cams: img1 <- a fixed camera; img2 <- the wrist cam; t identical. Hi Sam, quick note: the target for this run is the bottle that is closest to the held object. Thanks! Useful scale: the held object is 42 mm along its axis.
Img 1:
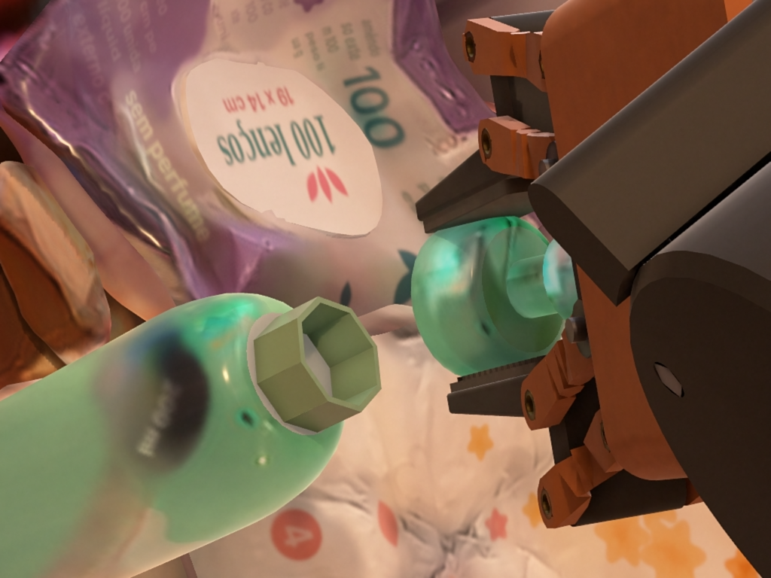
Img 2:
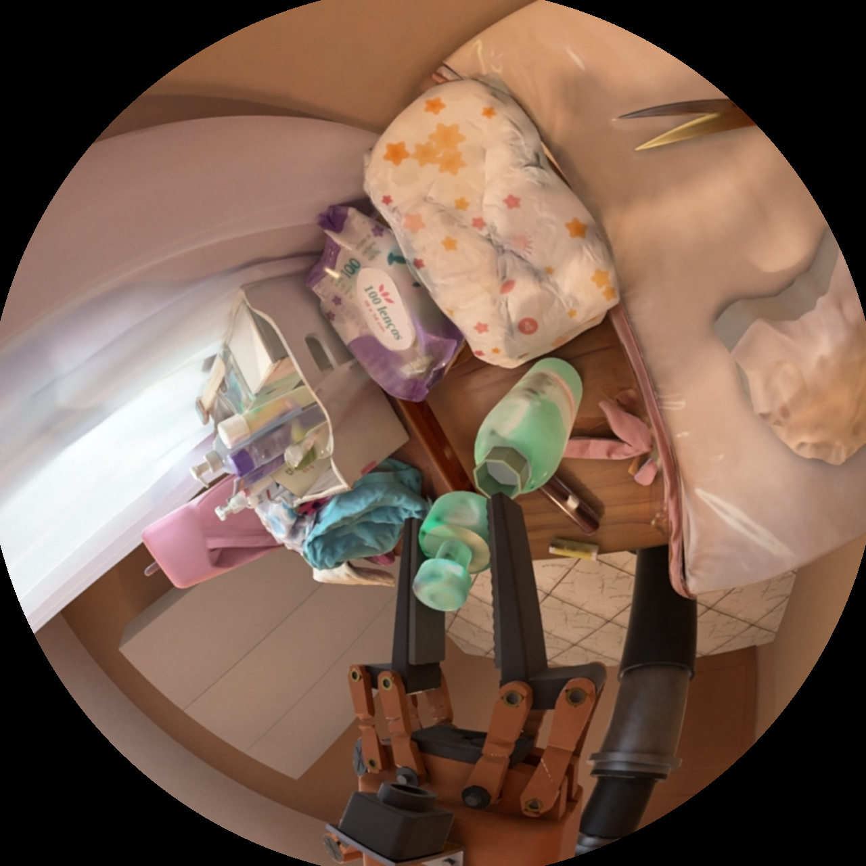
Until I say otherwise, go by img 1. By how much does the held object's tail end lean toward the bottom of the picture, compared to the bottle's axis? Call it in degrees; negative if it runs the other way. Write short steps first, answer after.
Leading end at [461, 302]
30 mm back along its center line: [567, 280]
If it were straight, that would be at [565, 252]
The difference has a component of 26.0 px toward the bottom of the picture
At about 4.71 px/mm, that's 26.0 / 4.71 = 5.5 mm
Its tail end leans asin(5.5 / 30) = 11° that way, so its leading end points toward the top of the picture
So: 11

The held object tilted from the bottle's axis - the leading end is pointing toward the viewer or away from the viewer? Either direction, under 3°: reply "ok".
Away

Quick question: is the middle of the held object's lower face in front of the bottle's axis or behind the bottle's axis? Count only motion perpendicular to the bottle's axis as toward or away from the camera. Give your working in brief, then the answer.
Img 1: leading end at [461, 302], bottle at [340, 353]
Img 2: leading end at [467, 521], bottle at [496, 481]
Let g be the gap along the axis, d the offset away from img 1's camera, and s the offset downward in img 1
s ≈ 1.6 mm
In img 1 it looks 28.8 mm out along the axis: 0.79 g + 0.61 d = 28.8
In img 2 it looks -0.7 mm across the axis (right is positive): -0.91 d + 0.41 s = -0.7
Solving: g = 35.3 mm, d = 1.5 mm
So: Behind
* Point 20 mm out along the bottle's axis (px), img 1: [403, 322]
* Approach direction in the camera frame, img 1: [-0.72, 0.36, 0.59]
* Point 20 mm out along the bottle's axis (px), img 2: [481, 504]
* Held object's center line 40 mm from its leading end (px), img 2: [438, 594]
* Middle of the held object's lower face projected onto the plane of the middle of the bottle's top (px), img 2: [497, 477]
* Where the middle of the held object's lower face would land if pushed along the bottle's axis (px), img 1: [346, 358]

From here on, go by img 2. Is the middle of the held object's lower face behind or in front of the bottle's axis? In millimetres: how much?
In front, 2.1 mm
